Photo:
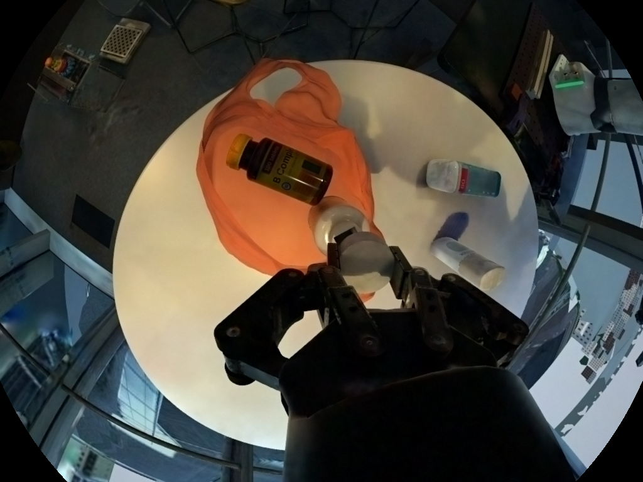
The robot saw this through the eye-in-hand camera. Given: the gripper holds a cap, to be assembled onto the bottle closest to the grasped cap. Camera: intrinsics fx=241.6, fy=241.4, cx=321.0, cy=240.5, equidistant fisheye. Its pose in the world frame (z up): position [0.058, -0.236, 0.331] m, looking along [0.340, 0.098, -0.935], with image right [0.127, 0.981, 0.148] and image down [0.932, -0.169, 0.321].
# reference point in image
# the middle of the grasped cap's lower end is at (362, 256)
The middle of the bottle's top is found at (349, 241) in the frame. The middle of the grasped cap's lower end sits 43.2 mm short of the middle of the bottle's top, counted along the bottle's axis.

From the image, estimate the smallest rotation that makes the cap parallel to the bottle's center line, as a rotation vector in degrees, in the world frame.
[-10, -2, 0]
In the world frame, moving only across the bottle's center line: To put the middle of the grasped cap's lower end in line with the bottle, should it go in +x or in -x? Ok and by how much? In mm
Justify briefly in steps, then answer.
Move right ≈ 1.4 mm, along [0.13, 0.99, 0.00]
Move down in the image ≈ 3.9 mm, along [0.99, -0.13, 0.00]
x: 1.4 × 0.13 + 3.9 × 0.99 = 4.0 mm
So: +x, 4.0 mm
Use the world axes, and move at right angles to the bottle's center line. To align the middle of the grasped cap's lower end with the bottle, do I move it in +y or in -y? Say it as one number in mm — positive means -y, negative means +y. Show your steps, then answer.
Move right ≈ 1.4 mm, along [0.13, 0.99, 0.00]
Move down in the image ≈ 3.9 mm, along [0.99, -0.13, 0.00]
y: 1.4 × 0.99 + 3.9 × -0.13 = 0.9 mm
So: -0.9
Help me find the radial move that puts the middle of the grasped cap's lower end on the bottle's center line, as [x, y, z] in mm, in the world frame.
[4.0, 0.9, 0.0]
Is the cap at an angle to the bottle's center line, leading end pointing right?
yes
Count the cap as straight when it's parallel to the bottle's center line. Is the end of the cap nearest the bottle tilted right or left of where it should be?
right
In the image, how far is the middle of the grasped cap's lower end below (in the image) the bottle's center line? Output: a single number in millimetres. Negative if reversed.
-3.9
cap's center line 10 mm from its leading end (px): (364, 262)
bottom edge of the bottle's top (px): (348, 258)
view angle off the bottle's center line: 24°
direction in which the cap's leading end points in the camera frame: [0.02, -0.38, 0.93]
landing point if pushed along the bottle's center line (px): (347, 237)
